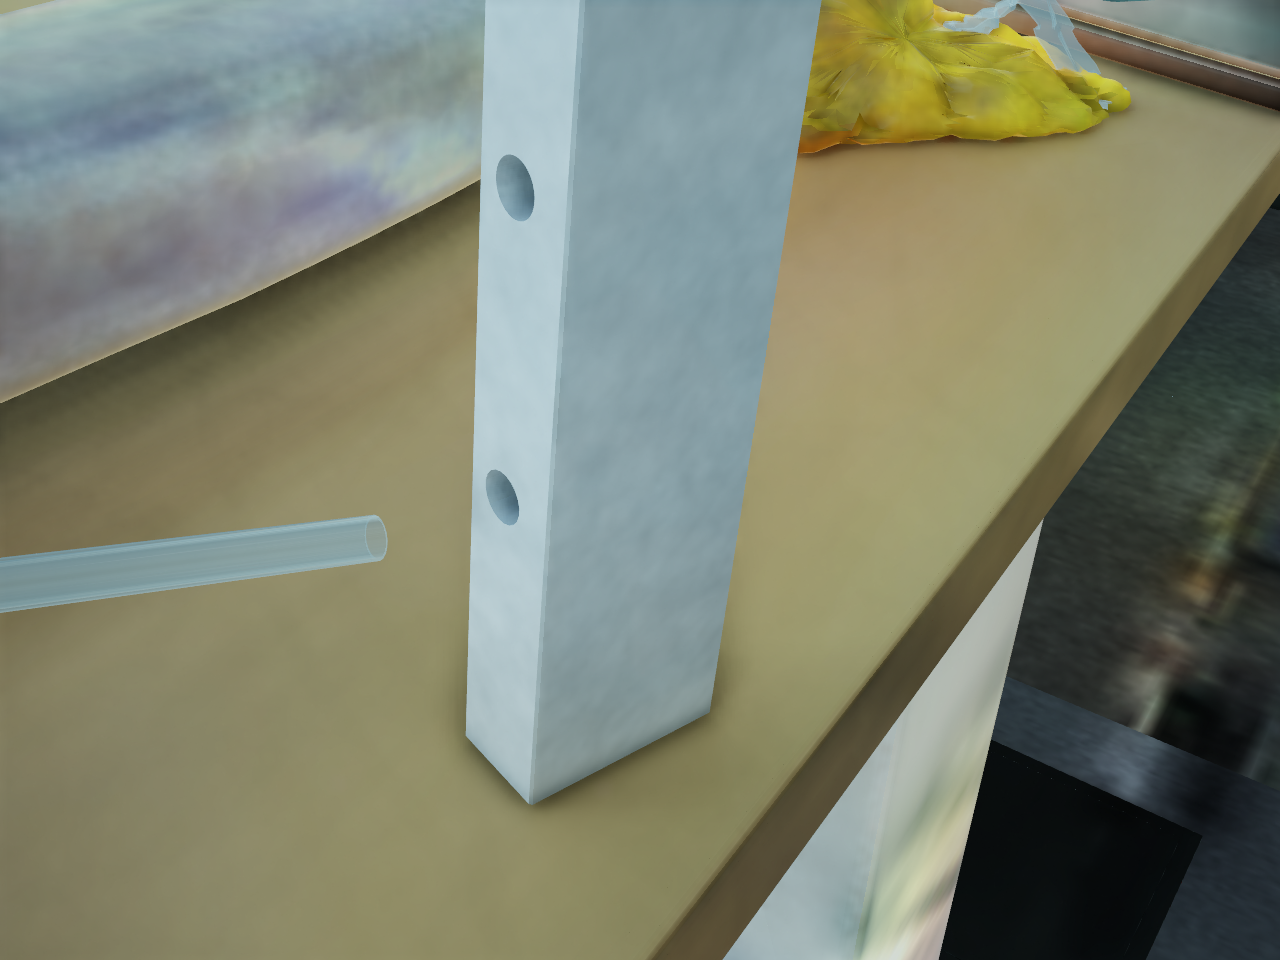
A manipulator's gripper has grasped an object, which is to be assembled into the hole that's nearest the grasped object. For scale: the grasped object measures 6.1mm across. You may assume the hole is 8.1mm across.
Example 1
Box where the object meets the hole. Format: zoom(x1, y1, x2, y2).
zoom(190, 310, 740, 860)
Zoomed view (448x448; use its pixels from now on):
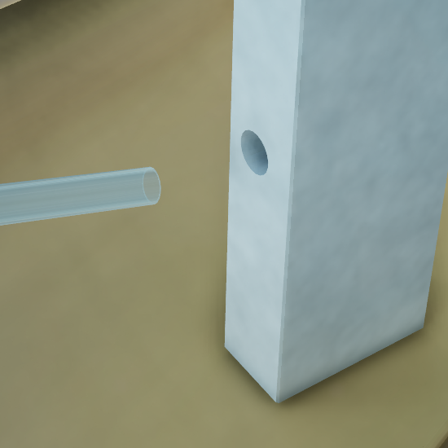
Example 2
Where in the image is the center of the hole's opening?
[254, 152]
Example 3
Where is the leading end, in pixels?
[151, 185]
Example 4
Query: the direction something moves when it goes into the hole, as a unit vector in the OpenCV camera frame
[0.78, -0.31, 0.55]
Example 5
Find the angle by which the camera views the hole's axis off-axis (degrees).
62
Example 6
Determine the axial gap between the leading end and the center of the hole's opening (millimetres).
19
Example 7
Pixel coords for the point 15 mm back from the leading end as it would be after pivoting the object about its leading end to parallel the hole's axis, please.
[66, 217]
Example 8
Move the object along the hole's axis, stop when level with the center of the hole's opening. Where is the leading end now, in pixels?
[247, 149]
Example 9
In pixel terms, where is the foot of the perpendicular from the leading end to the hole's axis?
[157, 189]
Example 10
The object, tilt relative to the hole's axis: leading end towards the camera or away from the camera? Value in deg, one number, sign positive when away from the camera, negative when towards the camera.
6
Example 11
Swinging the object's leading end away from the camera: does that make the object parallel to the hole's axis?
no
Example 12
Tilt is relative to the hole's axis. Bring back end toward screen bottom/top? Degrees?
Toward screen bottom, 12°
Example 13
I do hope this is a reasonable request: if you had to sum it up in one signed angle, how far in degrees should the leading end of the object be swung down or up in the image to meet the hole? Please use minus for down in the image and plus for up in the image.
+12°
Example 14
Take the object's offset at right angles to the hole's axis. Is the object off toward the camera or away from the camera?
away from the camera
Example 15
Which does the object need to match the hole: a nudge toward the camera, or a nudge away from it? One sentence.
It needs a nudge toward the camera.
